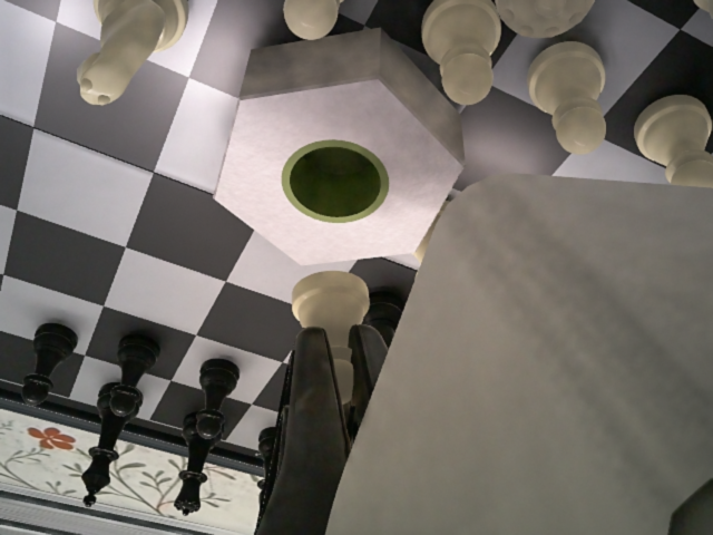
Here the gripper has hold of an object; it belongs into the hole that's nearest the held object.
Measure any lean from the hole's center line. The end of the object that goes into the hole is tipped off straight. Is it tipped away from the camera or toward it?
toward

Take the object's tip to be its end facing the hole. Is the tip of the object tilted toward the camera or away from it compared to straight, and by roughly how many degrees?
Toward the camera, 6°

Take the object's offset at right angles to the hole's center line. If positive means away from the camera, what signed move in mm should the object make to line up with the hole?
-10.7 mm

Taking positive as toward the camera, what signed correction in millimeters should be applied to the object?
+10.7 mm

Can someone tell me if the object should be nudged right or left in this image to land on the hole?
It should be nudged left.

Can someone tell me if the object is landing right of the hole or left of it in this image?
It's landing right of it.

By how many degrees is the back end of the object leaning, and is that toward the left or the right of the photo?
7°, toward the right.

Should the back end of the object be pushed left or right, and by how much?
Left, 7°

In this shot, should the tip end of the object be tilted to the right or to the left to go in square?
It should be tilted to the right.
